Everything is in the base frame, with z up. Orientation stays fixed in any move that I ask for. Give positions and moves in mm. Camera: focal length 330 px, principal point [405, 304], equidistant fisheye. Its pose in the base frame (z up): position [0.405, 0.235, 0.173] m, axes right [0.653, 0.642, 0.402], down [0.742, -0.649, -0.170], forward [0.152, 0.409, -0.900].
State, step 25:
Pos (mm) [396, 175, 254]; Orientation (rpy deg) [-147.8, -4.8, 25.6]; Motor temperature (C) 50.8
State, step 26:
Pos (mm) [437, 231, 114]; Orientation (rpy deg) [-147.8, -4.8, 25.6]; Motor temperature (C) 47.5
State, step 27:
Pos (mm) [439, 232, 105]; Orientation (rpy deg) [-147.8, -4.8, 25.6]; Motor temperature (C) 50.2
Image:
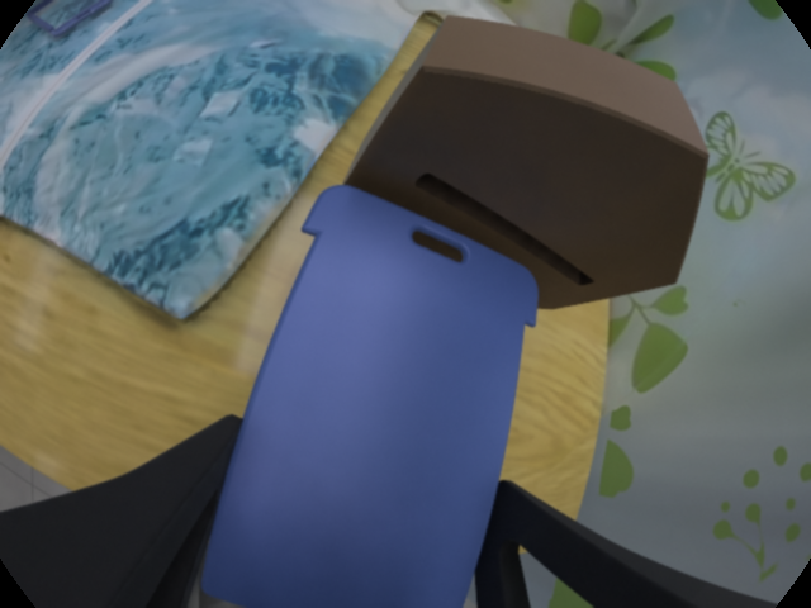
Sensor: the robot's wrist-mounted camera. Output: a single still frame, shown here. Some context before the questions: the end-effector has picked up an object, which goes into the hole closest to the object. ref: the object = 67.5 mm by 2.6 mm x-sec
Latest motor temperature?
50.2 C

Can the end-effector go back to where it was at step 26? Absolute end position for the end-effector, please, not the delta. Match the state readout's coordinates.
[437, 231, 114]

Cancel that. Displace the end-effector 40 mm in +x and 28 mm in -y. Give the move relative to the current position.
[40, -28, 0]
